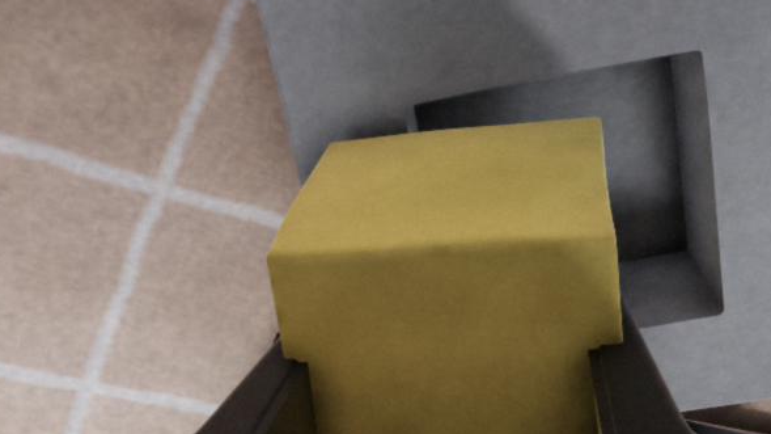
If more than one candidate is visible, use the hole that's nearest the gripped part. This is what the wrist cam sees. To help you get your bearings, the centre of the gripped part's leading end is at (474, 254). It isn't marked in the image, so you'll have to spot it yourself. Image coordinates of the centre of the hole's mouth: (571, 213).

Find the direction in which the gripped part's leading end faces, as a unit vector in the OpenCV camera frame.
[0.13, -0.30, 0.95]
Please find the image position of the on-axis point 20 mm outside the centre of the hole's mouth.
(595, 282)
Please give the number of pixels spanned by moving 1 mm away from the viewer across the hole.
6.7
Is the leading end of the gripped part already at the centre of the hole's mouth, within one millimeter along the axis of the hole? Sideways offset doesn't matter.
No
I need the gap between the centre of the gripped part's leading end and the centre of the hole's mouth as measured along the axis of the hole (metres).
0.0064 m
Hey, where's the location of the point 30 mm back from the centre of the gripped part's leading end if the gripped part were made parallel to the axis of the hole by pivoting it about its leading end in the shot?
(488, 383)
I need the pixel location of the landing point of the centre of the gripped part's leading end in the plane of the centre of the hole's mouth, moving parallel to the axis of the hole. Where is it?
(472, 233)
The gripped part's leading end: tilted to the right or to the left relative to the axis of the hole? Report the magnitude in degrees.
Right, 5°
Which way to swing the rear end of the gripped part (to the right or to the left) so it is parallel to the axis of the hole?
Right
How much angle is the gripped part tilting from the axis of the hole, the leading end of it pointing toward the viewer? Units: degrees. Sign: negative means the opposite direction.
-2
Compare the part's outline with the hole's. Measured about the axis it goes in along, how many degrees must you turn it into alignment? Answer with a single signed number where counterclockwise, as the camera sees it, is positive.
+4 degrees
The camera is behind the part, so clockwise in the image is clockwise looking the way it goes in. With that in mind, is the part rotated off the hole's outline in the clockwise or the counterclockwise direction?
It's rotated off in the clockwise direction.
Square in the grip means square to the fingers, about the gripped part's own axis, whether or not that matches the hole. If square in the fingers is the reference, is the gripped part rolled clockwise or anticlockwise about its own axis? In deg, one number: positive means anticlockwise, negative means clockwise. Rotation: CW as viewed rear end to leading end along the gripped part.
-1
